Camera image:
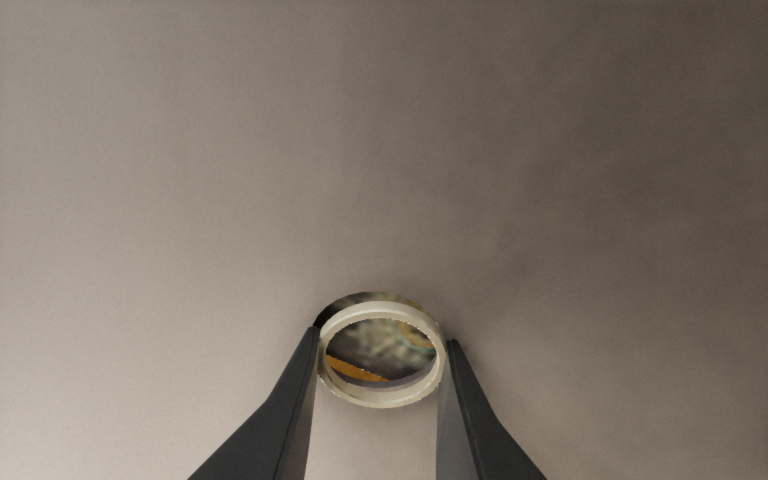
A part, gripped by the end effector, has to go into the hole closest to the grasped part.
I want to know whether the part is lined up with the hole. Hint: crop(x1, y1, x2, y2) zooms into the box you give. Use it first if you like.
crop(270, 230, 510, 470)
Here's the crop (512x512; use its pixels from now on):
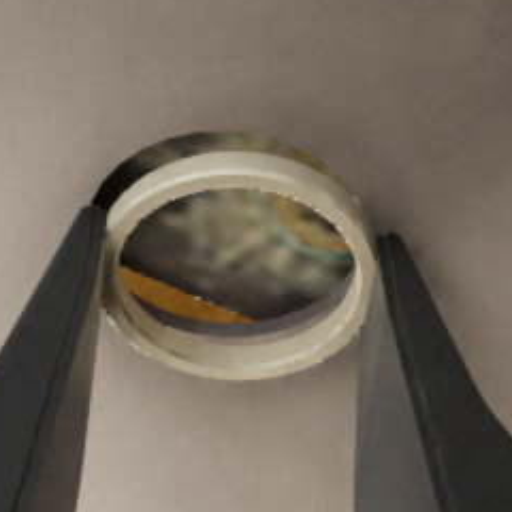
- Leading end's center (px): x=237, y=260
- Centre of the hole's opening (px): x=226, y=239
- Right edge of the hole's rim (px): x=368, y=247
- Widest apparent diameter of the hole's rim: 282 px
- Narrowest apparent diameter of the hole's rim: 205 px
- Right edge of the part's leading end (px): x=378, y=267
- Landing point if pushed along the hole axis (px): x=238, y=249
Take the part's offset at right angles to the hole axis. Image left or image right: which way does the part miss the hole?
Image right
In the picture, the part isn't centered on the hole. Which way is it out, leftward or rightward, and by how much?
Rightward, 1.3 mm
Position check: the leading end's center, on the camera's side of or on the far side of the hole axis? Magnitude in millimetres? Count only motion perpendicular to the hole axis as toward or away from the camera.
Far side, 1.3 mm
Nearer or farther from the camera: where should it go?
nearer
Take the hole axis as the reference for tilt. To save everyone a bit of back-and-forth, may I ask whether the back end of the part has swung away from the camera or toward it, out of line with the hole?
Toward
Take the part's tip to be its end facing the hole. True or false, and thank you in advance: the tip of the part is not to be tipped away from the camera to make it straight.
True
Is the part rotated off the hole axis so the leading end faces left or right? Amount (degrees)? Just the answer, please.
Left, 0.6°
